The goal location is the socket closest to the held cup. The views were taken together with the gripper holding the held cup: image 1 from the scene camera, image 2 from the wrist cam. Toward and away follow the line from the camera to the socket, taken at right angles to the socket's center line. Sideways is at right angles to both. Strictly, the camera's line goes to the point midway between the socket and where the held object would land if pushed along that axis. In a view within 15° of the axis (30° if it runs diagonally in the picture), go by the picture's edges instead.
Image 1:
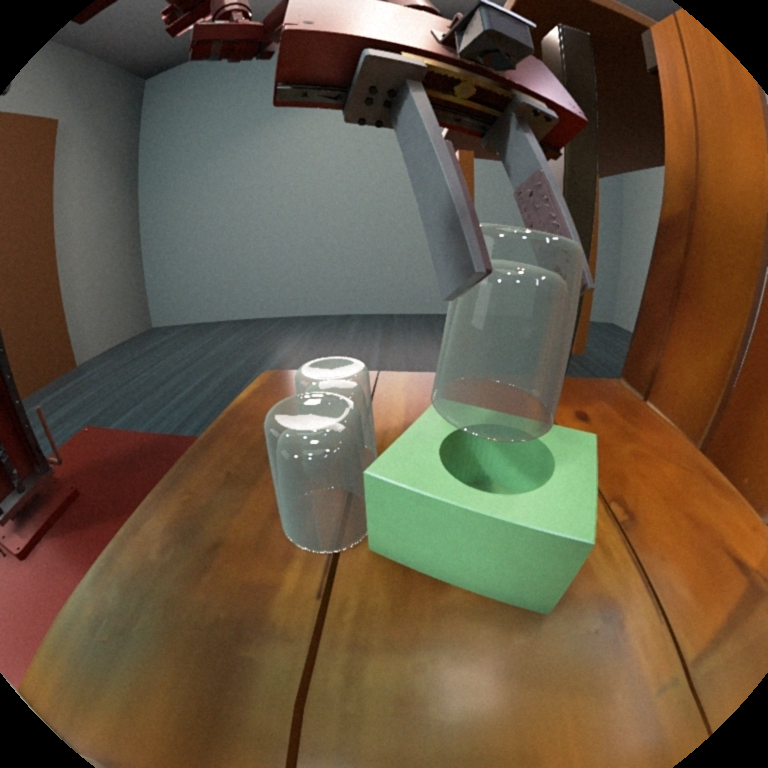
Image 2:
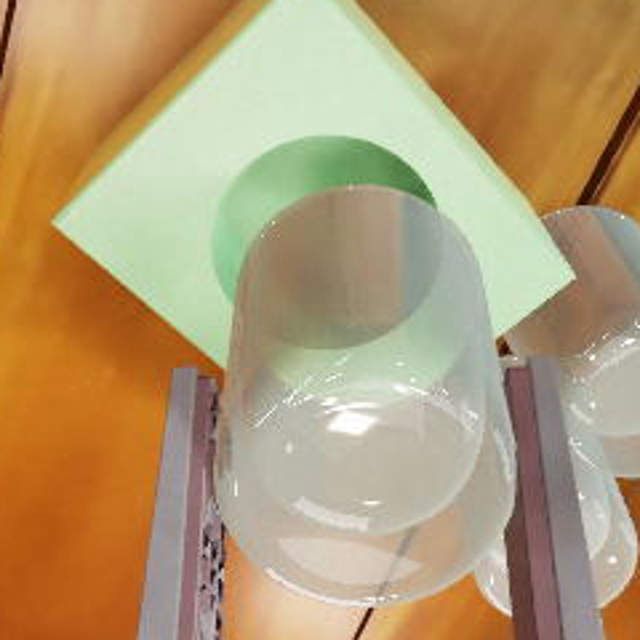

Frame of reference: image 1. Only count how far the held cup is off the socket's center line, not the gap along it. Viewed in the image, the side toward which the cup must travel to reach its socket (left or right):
Right

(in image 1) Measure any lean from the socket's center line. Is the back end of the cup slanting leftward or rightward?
It slants rightward.

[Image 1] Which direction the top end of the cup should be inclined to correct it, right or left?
It should be inclined to the left.
